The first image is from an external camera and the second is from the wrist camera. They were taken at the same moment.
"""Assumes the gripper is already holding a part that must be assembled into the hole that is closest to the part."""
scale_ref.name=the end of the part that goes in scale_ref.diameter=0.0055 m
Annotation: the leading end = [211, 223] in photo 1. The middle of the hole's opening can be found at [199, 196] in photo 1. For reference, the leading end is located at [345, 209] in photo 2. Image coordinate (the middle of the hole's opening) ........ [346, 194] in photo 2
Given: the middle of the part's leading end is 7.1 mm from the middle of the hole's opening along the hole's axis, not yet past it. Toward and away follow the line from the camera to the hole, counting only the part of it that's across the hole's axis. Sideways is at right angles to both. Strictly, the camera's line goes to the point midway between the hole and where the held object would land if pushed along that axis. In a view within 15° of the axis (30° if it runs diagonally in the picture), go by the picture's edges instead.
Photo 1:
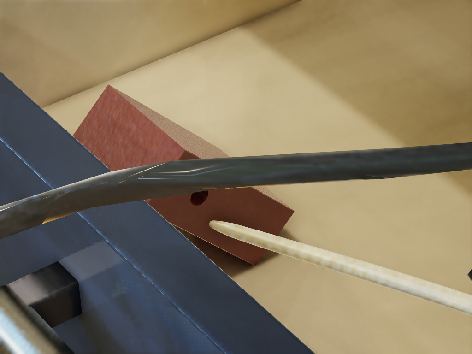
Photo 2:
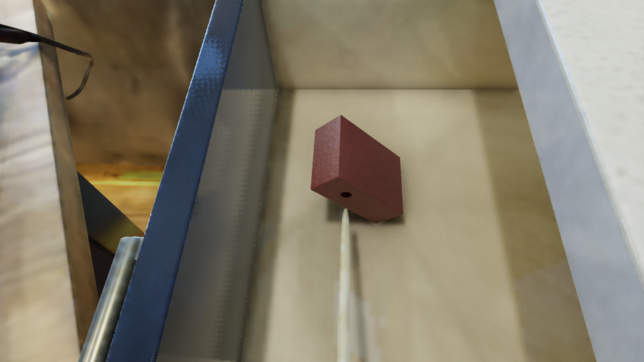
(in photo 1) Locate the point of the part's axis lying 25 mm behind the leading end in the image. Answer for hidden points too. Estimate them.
[246, 234]
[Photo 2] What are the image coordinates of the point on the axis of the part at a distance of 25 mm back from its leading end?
[345, 233]
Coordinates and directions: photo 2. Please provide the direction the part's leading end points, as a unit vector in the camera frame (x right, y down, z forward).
[0.06, -0.59, 0.80]
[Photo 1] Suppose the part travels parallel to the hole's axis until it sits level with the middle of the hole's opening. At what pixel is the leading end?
[200, 214]
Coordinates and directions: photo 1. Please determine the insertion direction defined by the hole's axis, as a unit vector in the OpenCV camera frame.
[-0.57, -0.48, 0.66]
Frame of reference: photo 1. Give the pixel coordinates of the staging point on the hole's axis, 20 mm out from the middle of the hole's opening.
[230, 223]
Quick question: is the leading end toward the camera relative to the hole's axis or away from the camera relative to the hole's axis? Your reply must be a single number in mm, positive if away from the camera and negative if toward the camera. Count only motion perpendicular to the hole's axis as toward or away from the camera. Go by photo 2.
+8.5
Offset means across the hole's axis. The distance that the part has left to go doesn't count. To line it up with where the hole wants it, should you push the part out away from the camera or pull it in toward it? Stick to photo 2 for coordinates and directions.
Pull in
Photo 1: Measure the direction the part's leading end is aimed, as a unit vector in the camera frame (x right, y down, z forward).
[-0.52, -0.14, 0.84]
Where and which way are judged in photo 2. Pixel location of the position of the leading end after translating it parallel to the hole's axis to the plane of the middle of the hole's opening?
[345, 200]
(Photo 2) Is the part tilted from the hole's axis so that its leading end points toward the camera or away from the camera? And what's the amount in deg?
23 degrees away
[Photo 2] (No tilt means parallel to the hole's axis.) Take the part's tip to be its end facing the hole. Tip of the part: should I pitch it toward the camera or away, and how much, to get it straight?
Toward, 23°
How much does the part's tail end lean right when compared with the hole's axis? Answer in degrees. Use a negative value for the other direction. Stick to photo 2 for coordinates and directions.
0
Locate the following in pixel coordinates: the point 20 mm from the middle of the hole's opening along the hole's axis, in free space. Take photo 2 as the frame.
[345, 220]
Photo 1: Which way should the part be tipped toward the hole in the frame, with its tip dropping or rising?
rising
